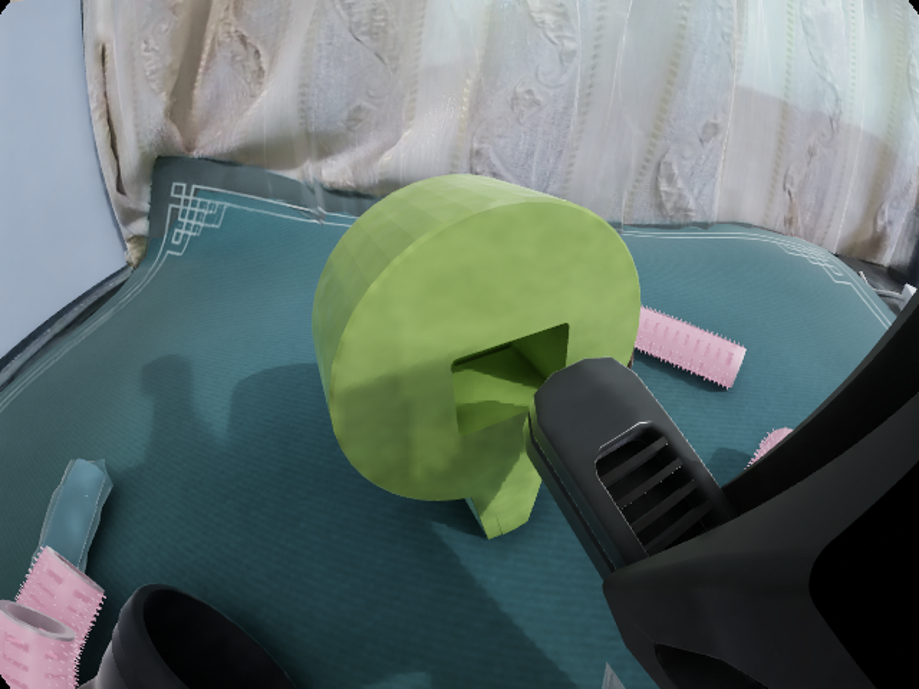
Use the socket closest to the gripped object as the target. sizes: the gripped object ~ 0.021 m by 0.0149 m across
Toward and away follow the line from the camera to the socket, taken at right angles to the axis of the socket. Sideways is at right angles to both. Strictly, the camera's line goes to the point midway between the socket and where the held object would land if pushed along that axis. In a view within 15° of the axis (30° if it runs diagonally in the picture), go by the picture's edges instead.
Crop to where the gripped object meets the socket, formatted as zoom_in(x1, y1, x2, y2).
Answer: zoom_in(300, 160, 780, 640)
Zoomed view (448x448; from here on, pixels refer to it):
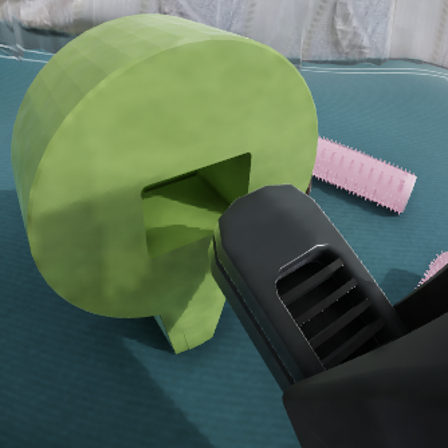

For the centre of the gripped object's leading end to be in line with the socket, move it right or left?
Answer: left

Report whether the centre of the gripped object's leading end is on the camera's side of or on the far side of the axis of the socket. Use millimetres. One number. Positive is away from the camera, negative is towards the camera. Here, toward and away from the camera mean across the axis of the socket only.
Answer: -0.2

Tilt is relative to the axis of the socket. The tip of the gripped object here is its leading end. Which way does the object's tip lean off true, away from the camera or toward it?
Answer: Toward

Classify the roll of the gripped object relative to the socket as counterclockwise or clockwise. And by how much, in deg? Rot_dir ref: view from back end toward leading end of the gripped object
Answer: counterclockwise, 4 degrees

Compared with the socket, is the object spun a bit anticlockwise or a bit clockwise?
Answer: anticlockwise

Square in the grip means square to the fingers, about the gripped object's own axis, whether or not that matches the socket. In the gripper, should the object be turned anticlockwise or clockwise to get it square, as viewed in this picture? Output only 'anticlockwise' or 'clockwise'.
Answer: clockwise
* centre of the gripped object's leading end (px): (242, 211)
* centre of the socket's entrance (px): (200, 206)
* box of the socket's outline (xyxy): [140, 150, 252, 259]
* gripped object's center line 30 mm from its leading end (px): (328, 337)
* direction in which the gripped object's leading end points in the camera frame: [-0.43, -0.72, 0.55]
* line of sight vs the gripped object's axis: 70 degrees
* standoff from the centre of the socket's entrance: 9.1 mm
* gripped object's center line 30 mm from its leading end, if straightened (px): (348, 316)
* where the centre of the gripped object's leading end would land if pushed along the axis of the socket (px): (218, 187)
